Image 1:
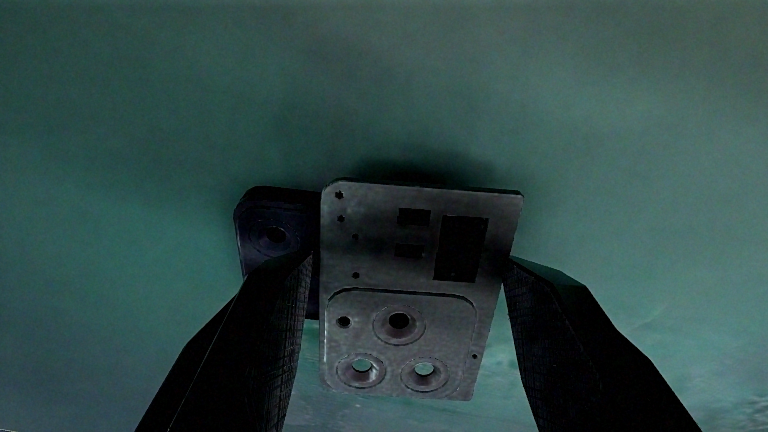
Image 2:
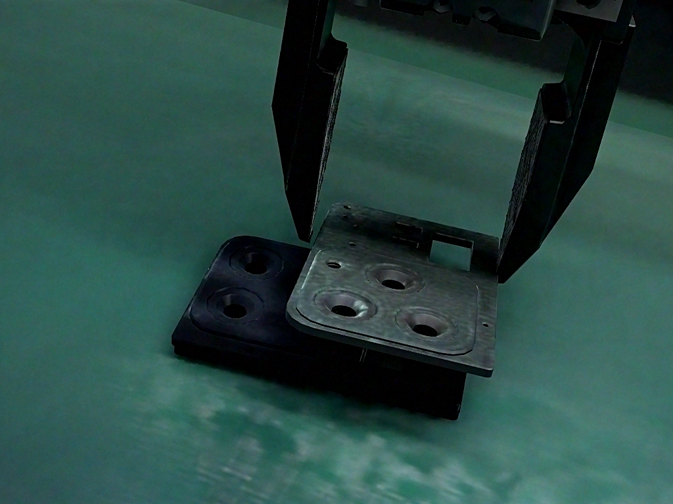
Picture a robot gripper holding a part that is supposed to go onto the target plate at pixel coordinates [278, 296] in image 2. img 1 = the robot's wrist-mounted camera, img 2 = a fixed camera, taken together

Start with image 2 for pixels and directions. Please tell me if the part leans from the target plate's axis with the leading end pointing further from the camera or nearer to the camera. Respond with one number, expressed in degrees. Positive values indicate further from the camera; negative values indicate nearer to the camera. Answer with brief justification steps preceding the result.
If it were straight, the part would be seen about 53° from end-on
It's seen about 63° from end-on
Its back end leans 63 - 53 = 10° further from the camera, so its leading end points nearer to the camera
Answer: -10

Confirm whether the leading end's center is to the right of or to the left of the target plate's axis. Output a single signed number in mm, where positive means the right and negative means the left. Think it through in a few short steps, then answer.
Leading end at (401, 280), target plate at (278, 296)
Gap along the axis ≈ 11.1 mm
Pushed straight on, it lands at (395, 313)
Its miss has a component of 118.3 px to the right
Scale that way ≈ 3.71 px/mm
Offset = 118.3 / 3.71 = 31.9 mm
Answer: 31.9

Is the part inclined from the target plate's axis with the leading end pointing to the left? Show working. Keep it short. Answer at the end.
Leading end at (401, 280)
10 mm back along its center line: (409, 247)
If it were straight, that would be at (407, 250)
The difference has a component of 2.0 px to the right
At about 3.88 px/mm, that's 2.0 / 3.88 = 0.5 mm
Its back end leans asin(0.5 / 10) = 3° that way, so its leading end points to the left
Answer: Yes

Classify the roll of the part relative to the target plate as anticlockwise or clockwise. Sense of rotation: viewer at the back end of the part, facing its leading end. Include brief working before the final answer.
Across its leading end, its midline runs from (308, 259) to (495, 303)
Matched to the target plate, that would run from (309, 257) to (495, 304)
So it's rolled about 2° anticlockwise
Answer: Anticlockwise

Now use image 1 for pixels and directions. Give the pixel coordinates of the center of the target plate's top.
(307, 273)

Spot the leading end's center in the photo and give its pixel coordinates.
(407, 302)

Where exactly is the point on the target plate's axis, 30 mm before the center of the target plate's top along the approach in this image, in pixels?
(282, 356)

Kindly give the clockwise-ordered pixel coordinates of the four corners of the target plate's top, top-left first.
(228, 202), (383, 221), (368, 329), (246, 315)

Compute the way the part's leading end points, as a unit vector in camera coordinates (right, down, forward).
[0.01, -0.44, 0.90]

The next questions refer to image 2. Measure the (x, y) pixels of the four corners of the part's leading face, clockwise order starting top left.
(332, 205), (498, 244), (491, 378), (278, 327)

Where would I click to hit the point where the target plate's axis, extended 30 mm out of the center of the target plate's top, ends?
(287, 204)

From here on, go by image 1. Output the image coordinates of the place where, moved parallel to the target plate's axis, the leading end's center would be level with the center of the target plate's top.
(407, 275)
